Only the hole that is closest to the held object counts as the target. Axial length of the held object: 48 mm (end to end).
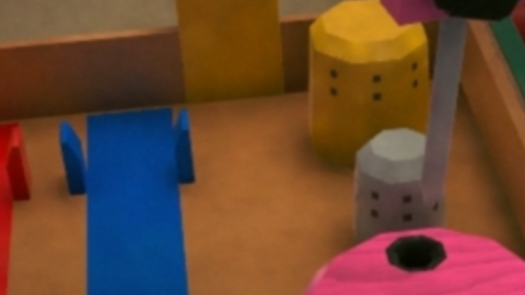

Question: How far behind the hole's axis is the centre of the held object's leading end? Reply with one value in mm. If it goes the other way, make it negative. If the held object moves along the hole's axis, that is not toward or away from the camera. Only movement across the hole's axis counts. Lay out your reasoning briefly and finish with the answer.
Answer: Bottom at (429, 204), hole at (415, 253)
Gap along the axis ≈ 9.5 mm
Pushed straight in, it lands at (428, 250)
Its miss has a component of 2.9 px away from the viewer
Scale that way ≈ 3.57 px/mm
Offset = 2.9 / 3.57 = 0.8 mm
Answer: +0.8

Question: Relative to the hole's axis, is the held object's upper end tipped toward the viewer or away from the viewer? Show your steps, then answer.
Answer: Bottom at (429, 204)
30 mm back along its center line: (450, 49)
If it were straight, that would be at (432, 43)
The difference has a component of 5.6 px toward the viewer
At about 3.26 px/mm, that's 5.6 / 3.26 = 1.7 mm
Its upper end leans asin(1.7 / 30) = 3° that way, so its bottom points away from the viewer
Answer: Toward

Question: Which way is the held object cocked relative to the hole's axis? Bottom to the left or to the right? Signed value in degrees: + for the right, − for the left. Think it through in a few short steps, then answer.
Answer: Bottom at (429, 204)
30 mm back along its center line: (450, 49)
If it were straight, that would be at (432, 43)
The difference has a component of 17.6 px to the right
At about 6.63 px/mm, that's 17.6 / 6.63 = 2.7 mm
Its upper end leans asin(2.7 / 30) = 5° that way, so its bottom points to the left
Answer: -5
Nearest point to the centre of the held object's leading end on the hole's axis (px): (416, 207)
